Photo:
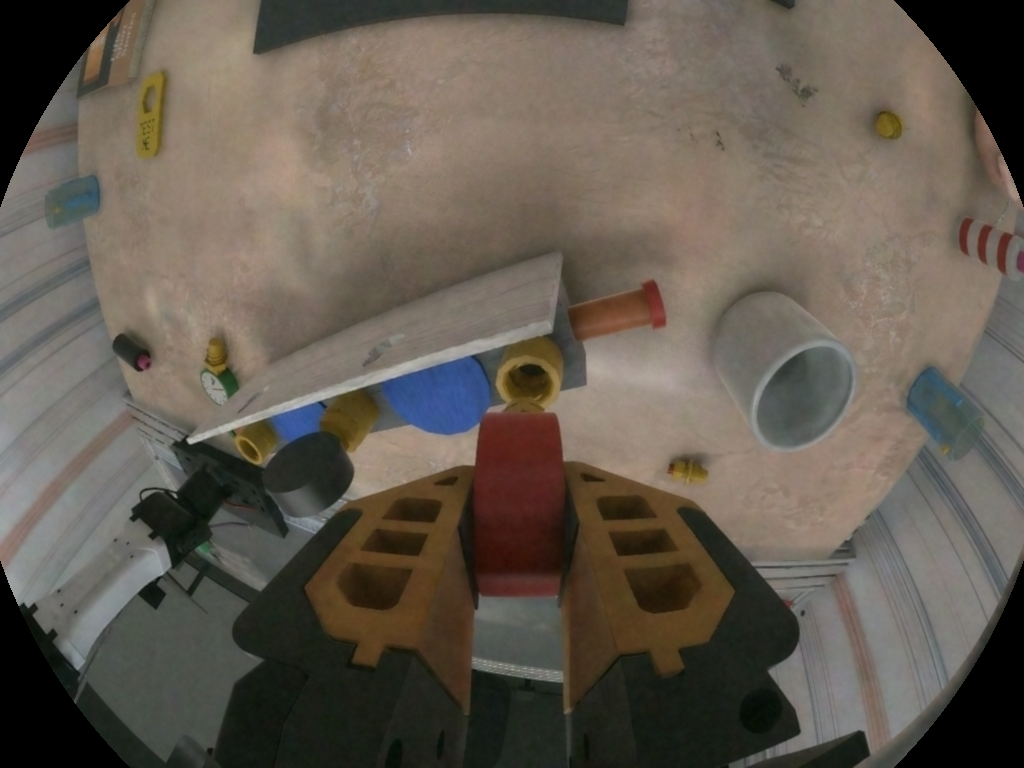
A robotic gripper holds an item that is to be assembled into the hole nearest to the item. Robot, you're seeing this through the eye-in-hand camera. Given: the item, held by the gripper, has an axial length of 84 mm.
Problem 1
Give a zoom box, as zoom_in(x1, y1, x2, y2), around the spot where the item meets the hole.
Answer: zoom_in(430, 340, 630, 540)
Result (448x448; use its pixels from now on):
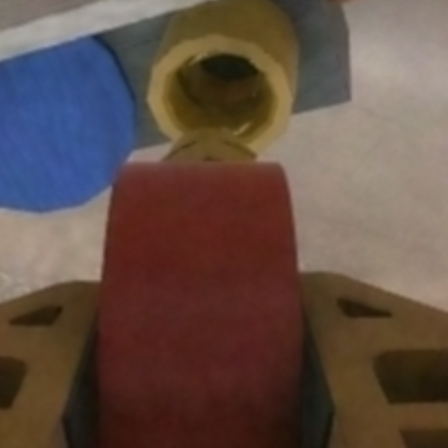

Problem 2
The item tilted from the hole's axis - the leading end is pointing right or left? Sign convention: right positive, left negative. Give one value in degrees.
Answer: -5

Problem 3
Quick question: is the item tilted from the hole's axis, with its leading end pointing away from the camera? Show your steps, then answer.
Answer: If it were straight, the item would be seen about 37° from end-on
It's seen about 24° from end-on
Its rear end leans 37 - 24 = 13° toward the camera, so its leading end points away from the camera
Answer: Yes

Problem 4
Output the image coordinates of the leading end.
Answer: (208, 162)

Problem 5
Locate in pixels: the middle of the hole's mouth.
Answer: (219, 100)

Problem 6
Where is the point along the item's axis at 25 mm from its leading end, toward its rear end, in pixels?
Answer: (209, 228)

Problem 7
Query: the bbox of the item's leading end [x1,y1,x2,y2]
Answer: [168, 124, 249, 198]

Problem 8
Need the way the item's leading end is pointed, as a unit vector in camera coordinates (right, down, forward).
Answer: [0.02, -0.33, 0.94]

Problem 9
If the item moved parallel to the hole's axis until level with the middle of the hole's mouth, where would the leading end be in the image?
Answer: (222, 100)
